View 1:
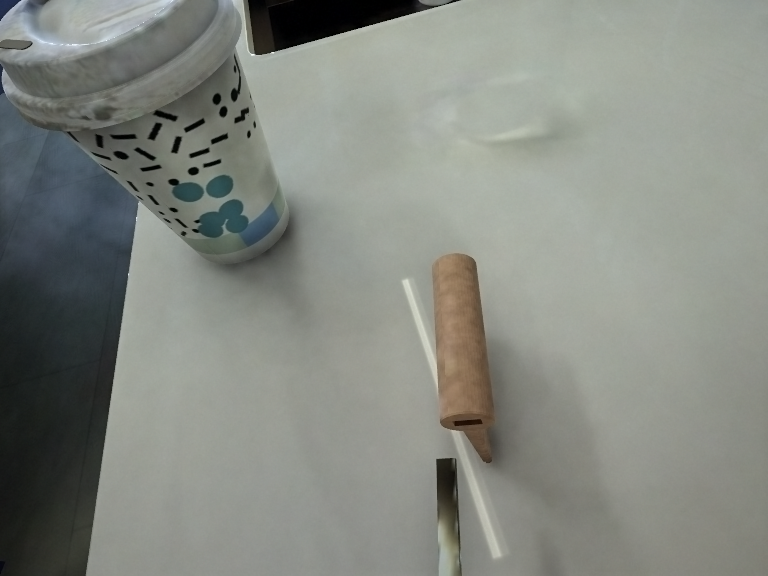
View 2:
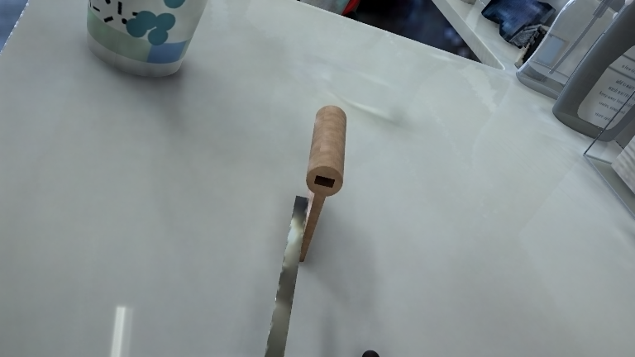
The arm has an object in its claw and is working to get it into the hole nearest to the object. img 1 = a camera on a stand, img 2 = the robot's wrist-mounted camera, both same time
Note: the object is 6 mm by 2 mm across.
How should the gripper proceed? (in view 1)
Shift the object 7 mm to the right and 7 mm toward the viewer. Then guide it straight in.

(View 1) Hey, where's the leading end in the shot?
x=446, y=459

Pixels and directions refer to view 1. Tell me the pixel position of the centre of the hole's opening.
x=467, y=422

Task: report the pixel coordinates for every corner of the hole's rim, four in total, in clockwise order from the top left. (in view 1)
x=452, y=421, x=480, y=419, x=483, y=424, x=454, y=426

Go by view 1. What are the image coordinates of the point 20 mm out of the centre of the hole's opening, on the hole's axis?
x=473, y=493

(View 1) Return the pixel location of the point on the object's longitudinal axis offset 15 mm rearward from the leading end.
x=448, y=512

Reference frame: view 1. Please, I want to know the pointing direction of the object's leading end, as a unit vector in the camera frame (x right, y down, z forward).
[0.05, -0.80, 0.60]

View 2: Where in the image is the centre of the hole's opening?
x=324, y=181

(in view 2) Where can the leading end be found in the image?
x=302, y=198

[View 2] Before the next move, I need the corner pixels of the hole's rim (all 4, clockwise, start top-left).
x=316, y=175, x=335, y=179, x=332, y=188, x=313, y=183

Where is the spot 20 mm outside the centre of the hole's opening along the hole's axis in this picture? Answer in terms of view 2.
x=321, y=207

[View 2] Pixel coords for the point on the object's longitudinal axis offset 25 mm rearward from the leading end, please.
x=296, y=232

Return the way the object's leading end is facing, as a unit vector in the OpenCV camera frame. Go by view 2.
[0.08, -0.52, 0.85]

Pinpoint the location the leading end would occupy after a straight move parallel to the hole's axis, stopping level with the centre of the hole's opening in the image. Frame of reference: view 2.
x=304, y=187

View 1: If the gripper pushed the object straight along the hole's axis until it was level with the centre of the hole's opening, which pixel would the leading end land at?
x=444, y=430
